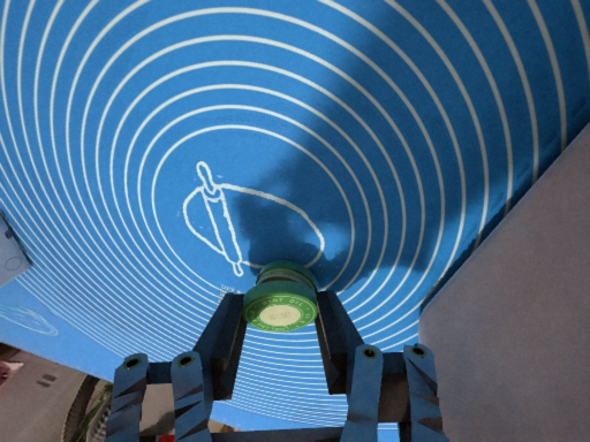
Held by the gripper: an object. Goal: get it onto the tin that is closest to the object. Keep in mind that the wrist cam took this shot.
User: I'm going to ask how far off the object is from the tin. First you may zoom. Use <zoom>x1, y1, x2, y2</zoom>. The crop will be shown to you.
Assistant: <zoom>200, 220, 340, 360</zoom>
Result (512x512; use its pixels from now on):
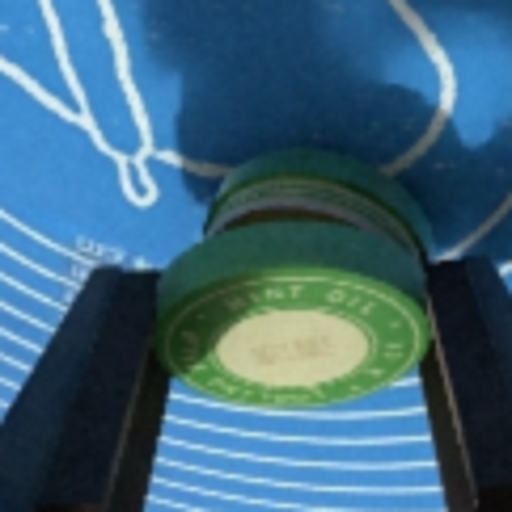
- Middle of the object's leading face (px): (292, 301)
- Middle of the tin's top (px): (306, 284)
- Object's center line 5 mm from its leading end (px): (293, 328)
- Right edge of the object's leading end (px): (424, 310)
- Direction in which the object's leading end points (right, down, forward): [-0.04, -0.66, 0.75]
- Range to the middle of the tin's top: 18.2 cm
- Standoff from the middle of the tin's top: 11.0 mm
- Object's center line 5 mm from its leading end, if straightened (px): (285, 324)
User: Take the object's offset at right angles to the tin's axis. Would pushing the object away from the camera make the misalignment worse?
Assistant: No
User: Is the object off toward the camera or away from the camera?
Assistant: toward the camera
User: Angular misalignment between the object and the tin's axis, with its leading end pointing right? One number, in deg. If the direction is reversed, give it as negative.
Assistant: -15
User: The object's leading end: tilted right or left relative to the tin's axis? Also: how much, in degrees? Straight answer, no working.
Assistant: Left, 15°
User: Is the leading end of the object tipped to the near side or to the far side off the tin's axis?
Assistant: Near side
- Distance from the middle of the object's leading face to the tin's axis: 8.3 mm
